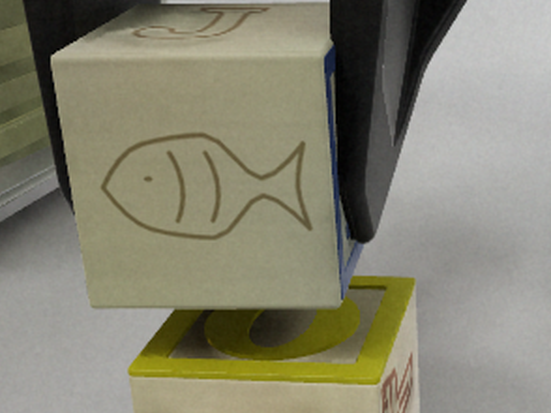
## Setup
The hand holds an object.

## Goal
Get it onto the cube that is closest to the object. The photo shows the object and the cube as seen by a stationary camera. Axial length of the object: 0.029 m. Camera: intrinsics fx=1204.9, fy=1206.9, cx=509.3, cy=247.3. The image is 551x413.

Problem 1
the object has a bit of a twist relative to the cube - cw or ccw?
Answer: ccw

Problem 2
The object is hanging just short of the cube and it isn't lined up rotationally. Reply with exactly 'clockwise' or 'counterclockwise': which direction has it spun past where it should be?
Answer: counterclockwise

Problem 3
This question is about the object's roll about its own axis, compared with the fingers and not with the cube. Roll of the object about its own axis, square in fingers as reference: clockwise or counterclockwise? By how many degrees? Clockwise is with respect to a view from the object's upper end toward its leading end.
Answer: 0°

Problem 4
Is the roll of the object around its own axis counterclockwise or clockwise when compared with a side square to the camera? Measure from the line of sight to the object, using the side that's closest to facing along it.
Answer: clockwise

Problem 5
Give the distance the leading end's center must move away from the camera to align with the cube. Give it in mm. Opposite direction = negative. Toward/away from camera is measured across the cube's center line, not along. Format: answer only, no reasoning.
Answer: -3.0

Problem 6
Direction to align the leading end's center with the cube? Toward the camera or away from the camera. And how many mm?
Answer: 3.0 mm toward

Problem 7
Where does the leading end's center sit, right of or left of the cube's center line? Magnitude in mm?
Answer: 4.1 mm left

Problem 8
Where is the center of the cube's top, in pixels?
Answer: x=283, y=319

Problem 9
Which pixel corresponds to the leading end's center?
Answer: x=244, y=261

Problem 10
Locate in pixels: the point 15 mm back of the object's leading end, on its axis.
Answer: x=232, y=144

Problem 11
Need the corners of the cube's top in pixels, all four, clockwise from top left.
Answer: x=203, y=270, x=417, y=276, x=379, y=378, x=124, y=369

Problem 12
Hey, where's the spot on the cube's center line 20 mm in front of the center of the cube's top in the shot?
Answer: x=271, y=165

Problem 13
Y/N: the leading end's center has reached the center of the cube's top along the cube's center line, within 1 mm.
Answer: no

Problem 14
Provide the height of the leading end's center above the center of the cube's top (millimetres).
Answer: 6.9

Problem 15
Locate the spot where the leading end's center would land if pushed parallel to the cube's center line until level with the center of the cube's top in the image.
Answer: x=248, y=312
